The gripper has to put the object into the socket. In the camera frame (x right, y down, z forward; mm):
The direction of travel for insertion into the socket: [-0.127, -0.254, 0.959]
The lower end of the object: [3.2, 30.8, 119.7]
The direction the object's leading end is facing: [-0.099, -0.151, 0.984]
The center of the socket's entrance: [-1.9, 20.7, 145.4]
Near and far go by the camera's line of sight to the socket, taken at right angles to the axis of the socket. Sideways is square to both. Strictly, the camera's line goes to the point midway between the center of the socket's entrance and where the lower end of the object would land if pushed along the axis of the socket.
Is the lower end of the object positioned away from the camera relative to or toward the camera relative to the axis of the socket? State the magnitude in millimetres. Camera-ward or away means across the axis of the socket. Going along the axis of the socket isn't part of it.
3.5 mm away

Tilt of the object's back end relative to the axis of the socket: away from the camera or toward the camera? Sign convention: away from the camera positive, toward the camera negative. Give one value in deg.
-6

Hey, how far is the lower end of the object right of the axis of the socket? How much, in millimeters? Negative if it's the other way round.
0.6
